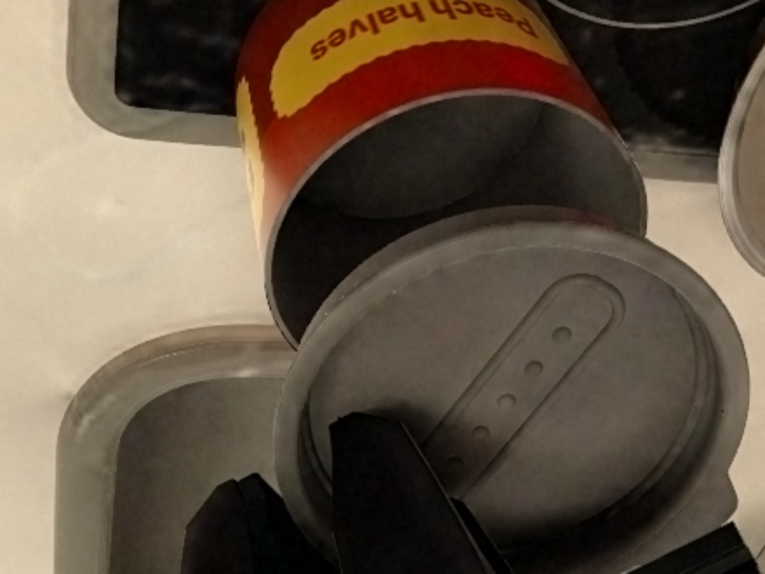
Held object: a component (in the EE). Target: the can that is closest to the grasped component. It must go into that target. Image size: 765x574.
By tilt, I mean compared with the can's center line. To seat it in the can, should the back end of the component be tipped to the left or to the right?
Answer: right

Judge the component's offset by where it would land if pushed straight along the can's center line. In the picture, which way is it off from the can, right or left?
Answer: left

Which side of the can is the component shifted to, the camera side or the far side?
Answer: The camera side, 3.3 mm.

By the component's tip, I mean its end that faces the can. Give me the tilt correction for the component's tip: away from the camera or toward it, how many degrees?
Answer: Toward the camera, 11°

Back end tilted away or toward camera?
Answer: toward

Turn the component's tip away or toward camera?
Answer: toward
